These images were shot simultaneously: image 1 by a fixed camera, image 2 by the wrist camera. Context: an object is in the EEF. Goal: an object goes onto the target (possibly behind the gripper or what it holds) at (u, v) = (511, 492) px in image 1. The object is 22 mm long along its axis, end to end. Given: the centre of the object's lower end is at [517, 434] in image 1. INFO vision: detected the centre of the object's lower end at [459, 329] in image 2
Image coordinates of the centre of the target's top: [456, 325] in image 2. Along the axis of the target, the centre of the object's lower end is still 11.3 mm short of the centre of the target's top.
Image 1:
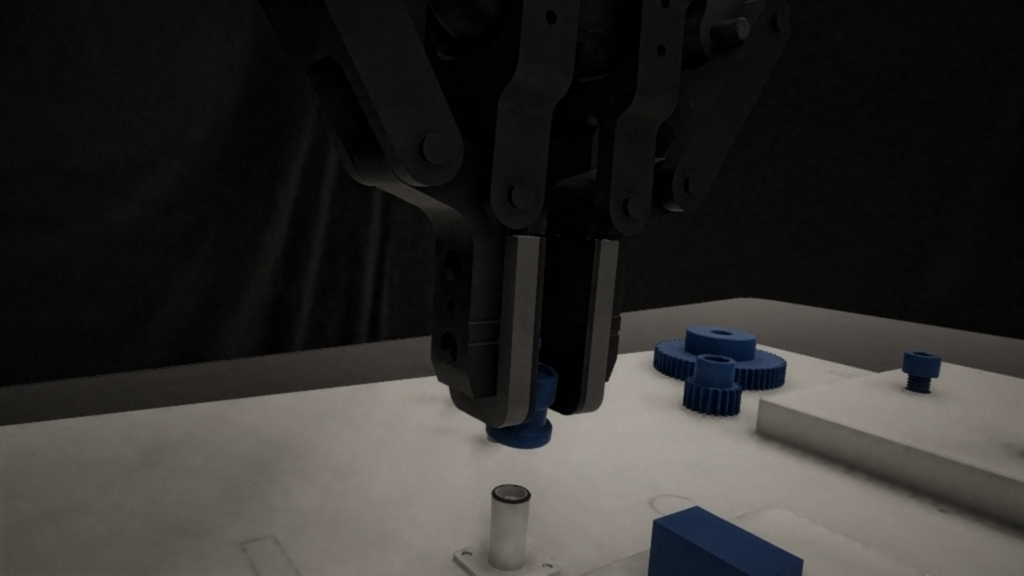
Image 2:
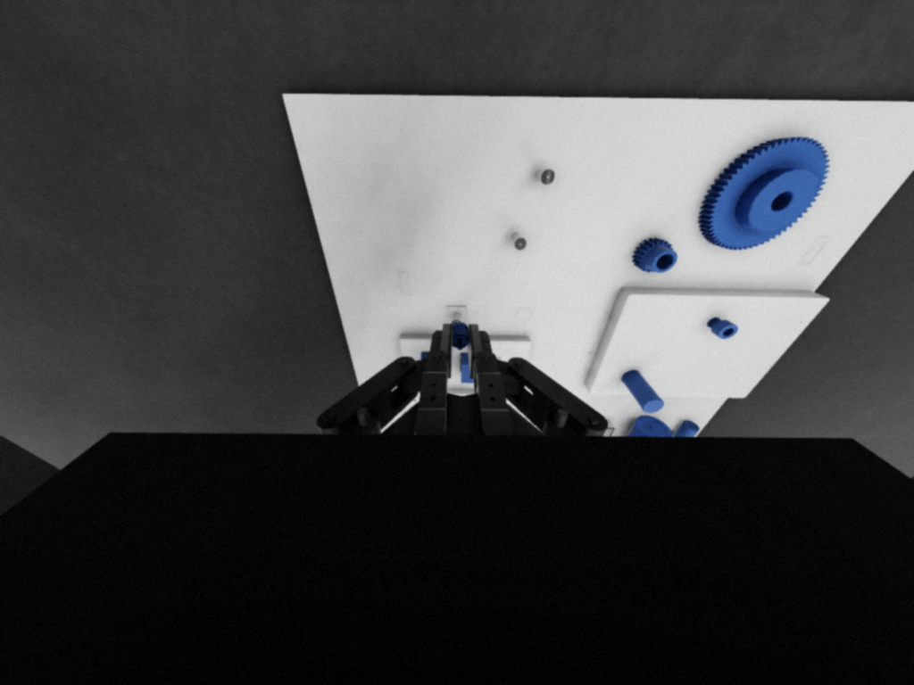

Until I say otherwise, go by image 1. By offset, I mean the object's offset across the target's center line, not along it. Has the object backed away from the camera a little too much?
Yes
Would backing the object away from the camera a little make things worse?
Yes
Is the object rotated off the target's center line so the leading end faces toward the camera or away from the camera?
away
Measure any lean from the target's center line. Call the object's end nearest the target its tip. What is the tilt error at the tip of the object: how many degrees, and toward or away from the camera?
4° away from the camera
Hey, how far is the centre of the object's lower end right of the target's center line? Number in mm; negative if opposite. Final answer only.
0.6
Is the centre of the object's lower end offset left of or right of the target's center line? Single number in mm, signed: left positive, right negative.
-0.6
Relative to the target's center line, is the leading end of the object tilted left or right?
left
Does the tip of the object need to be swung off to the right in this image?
Yes.
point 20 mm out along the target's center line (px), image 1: [517, 401]
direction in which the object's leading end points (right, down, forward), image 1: [-0.13, 0.97, 0.20]
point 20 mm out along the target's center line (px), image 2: [455, 338]
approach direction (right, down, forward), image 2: [0.02, -0.56, 0.83]
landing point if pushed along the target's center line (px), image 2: [459, 322]
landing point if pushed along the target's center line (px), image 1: [514, 484]
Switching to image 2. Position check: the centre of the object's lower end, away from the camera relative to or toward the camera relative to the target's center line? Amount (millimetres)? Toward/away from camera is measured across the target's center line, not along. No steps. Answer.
toward, 2.8 mm
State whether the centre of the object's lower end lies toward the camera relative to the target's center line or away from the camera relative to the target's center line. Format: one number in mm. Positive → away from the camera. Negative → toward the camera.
-2.8
